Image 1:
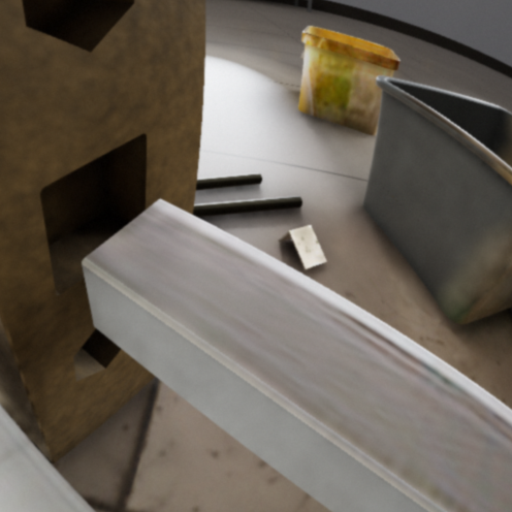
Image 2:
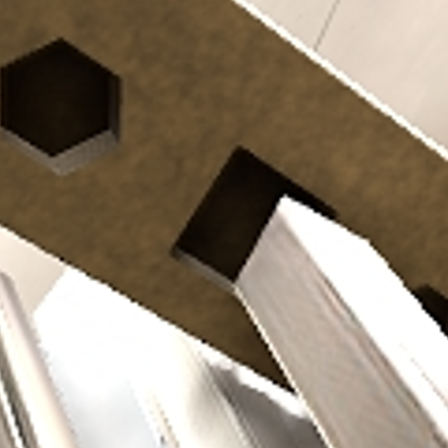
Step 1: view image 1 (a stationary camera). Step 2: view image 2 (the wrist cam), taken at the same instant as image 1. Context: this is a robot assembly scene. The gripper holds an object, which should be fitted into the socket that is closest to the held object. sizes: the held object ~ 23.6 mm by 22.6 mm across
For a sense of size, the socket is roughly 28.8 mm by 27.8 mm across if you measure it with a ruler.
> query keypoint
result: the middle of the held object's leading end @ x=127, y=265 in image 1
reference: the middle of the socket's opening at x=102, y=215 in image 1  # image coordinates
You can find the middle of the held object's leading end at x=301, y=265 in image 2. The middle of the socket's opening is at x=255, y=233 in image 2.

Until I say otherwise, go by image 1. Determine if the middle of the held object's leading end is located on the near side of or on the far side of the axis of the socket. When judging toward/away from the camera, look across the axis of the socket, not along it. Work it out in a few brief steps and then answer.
Image 1: leading end at x=127, y=265, socket at x=102, y=215
Image 2: leading end at x=301, y=265, socket at x=255, y=233
Let g be the gap along the axis, d the offset away from image 1's camera, and s the offset downward in image 1
s ≈ 6.1 mm
In image 1 it looks 10.3 mm out along the axis: 0.82 g + 0.57 d - 0.03 s = 10.3
In image 2 it looks 4.2 mm across the axis (right is positive): 0.86 d - 0.51 s = 4.2
Solving: g = 6.9 mm, d = 8.5 mm
=> Far side

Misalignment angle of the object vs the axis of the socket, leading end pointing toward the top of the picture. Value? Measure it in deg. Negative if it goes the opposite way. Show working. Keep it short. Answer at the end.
Leading end at x=127, y=265
50 mm back along its center line: x=329, y=400
If it were straight, that would be at x=328, y=401
The difference has a component of 1.6 px toward the top of the picture
At about 5.86 px/mm, that's 1.6 / 5.86 = 0.3 mm
Its rear end leans asin(0.3 / 50) = 0° that way
=> 0

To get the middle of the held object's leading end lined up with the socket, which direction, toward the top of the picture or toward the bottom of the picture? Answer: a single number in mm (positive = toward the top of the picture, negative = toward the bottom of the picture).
+6.1

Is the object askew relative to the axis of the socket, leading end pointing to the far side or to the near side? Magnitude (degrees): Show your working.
Leading end at x=127, y=265
50 mm back along its center line: x=329, y=400
If it were straight, that would be at x=328, y=401
The difference has a component of 0.9 px to the near side
At about 0.7 px/mm, that's 0.9 / 0.7 = 1.3 mm
Its rear end leans asin(1.3 / 50) = 1° that way, so its leading end points to the far side
=> Far side, 1°

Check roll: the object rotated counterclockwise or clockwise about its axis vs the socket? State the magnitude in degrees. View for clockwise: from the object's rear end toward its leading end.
Counterclockwise, 5°

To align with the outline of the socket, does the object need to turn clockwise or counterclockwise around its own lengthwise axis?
Clockwise

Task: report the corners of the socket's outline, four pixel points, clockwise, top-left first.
x=39, y=189, x=146, y=131, x=144, y=233, x=56, y=297

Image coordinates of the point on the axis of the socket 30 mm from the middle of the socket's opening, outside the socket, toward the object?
x=224, y=289

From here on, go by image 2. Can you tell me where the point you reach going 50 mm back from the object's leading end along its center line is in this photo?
x=359, y=347

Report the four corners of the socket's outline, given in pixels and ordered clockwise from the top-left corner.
x=238, y=143, x=340, y=213, x=270, y=317, x=167, y=254

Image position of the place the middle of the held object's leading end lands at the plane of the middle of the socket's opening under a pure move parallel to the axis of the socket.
x=294, y=255

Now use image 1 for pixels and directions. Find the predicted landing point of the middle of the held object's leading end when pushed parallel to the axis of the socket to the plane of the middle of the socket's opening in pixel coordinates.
x=105, y=250
